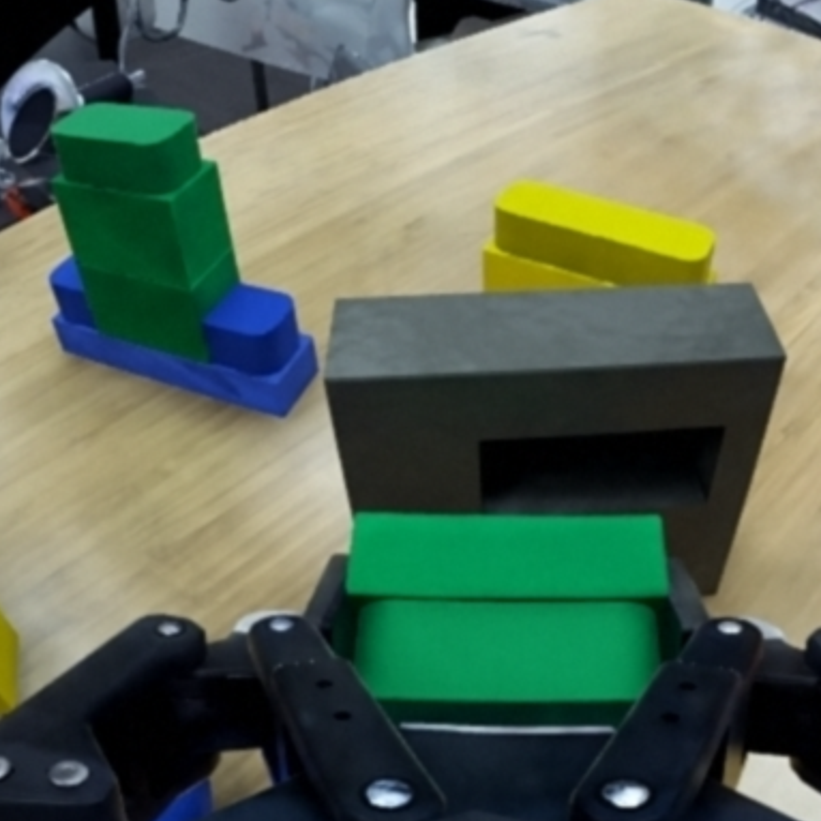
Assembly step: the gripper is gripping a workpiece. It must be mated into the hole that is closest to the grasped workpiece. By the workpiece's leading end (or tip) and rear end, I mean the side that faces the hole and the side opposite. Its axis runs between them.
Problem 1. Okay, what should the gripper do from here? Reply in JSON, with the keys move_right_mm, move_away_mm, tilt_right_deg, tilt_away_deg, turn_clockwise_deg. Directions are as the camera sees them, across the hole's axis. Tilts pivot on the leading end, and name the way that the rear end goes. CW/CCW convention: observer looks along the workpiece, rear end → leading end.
{"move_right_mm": 24.6, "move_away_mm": 21.3, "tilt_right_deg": 5, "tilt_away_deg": -6, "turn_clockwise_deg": 0}

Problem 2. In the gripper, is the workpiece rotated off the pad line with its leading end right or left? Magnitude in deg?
0°

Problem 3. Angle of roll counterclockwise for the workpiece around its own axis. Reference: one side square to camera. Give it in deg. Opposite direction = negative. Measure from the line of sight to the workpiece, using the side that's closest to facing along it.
0
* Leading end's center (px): (507, 552)
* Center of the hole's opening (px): (600, 475)
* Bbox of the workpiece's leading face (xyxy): [353, 511, 661, 583]
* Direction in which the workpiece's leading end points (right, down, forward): [-0.03, -0.71, 0.71]
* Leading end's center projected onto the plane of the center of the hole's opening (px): (497, 434)
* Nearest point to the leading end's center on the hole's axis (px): (623, 588)
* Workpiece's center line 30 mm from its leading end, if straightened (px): (519, 673)
